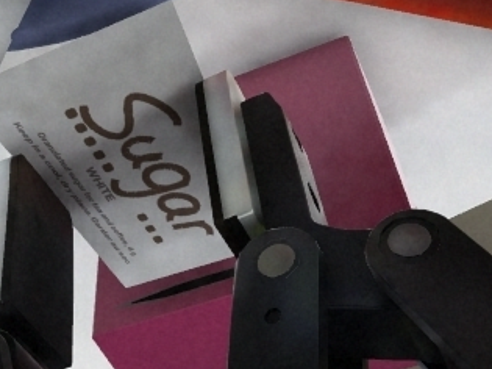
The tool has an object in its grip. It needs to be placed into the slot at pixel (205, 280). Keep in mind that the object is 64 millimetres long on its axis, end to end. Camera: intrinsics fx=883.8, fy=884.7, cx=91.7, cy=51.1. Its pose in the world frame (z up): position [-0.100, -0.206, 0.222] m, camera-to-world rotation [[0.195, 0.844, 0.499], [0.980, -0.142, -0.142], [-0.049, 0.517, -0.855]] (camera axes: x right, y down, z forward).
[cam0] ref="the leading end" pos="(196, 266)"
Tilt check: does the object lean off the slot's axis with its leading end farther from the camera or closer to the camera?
farther
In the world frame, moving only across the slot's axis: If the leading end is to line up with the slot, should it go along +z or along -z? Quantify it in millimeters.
6.5 mm -z
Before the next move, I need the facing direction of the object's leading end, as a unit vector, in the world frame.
[0.96, 0.25, -0.09]
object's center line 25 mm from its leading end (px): (149, 190)
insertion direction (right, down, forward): [0.45, 0.78, 0.44]
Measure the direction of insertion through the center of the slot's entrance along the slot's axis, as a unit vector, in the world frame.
[0.96, 0.27, 0.00]
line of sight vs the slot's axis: 48 deg
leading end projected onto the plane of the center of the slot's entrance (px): (216, 299)
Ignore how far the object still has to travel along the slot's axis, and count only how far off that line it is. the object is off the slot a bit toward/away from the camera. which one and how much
toward, 6.8 mm
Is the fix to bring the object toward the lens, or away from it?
Away from the lens, 6.8 mm.
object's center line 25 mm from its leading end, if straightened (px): (147, 183)
